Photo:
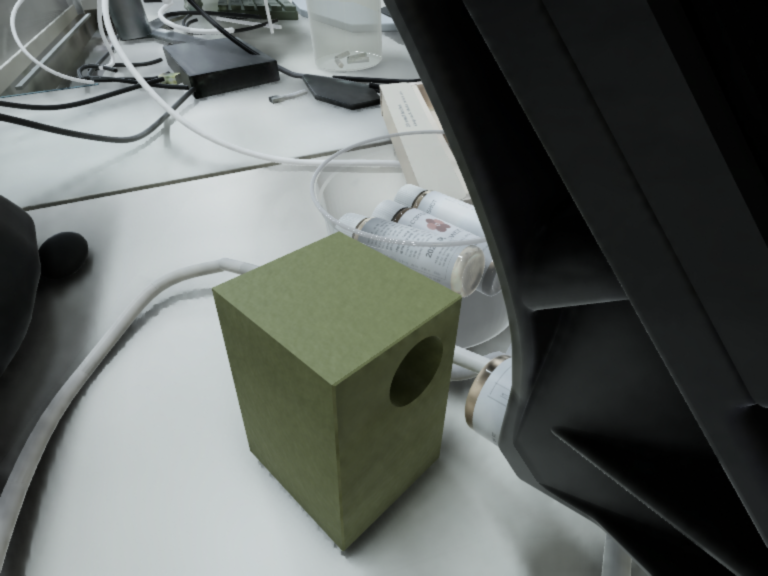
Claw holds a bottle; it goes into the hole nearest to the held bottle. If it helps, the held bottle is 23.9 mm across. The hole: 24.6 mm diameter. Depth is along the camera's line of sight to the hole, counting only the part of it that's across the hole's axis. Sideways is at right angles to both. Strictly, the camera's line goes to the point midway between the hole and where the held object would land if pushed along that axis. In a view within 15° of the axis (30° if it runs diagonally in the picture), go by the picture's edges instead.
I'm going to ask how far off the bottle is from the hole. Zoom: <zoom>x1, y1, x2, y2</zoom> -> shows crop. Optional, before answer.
<zoom>380, 260, 550, 430</zoom>
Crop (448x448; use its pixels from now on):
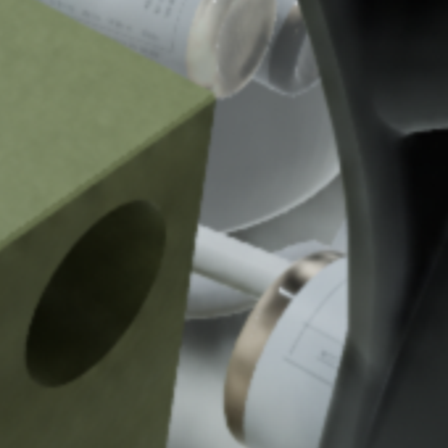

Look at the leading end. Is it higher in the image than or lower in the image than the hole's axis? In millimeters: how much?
higher, 6.8 mm

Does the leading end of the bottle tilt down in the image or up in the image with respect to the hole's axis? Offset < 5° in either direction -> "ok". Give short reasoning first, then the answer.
Leading end at (282, 342)
10 mm back along its center line: (362, 387)
If it were straight, that would be at (362, 393)
The difference has a component of 5.1 px up in the image
At about 9.61 px/mm, that's 5.1 / 9.61 = 0.5 mm
Its tail end leans asin(0.5 / 10) = 3° that way, so its leading end points down in the image
Answer: ok

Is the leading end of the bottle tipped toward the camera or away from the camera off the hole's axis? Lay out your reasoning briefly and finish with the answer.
If it were straight, the bottle would be seen about 73° from end-on
It's seen about 66° from end-on
Its tail end leans 73 - 66 = 7° toward the camera, so its leading end points away from the camera
Answer: away

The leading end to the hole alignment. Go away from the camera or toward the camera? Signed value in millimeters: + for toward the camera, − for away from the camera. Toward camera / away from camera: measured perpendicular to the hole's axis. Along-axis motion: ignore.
3.4

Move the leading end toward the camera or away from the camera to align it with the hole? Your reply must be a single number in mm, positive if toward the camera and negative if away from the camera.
3.4

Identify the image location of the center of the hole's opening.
(98, 294)

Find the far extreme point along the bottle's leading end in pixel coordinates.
(317, 366)

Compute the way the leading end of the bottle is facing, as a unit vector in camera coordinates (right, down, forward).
[-0.69, -0.33, 0.64]

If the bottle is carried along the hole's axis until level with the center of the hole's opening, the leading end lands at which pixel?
(140, 252)

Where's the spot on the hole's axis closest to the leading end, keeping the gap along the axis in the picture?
(240, 390)
